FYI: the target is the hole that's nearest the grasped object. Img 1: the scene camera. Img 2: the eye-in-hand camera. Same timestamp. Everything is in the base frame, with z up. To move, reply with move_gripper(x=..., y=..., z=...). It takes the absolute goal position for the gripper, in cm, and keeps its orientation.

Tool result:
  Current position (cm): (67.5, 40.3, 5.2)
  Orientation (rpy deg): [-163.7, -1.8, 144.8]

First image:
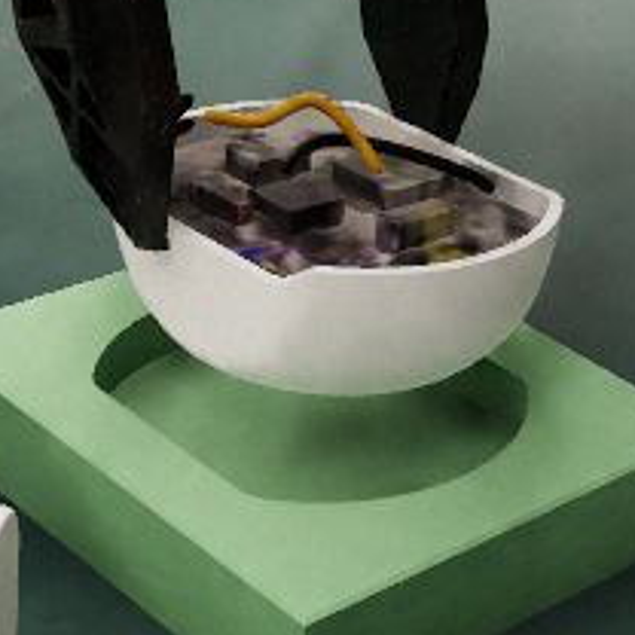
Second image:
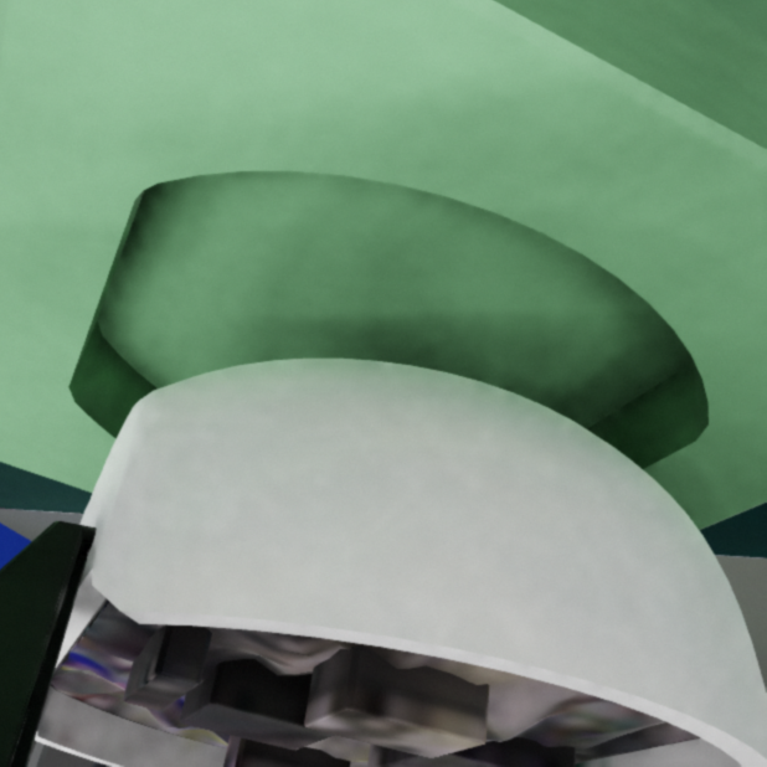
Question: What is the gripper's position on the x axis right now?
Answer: 67.5

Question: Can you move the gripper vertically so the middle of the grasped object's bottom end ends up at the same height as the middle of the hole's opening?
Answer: move_gripper(x=67.5, y=40.3, z=4.1)

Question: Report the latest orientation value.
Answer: [-163.7, -1.8, 144.8]

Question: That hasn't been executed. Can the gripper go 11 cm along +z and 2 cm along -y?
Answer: move_gripper(x=67.5, y=38.3, z=16.2)
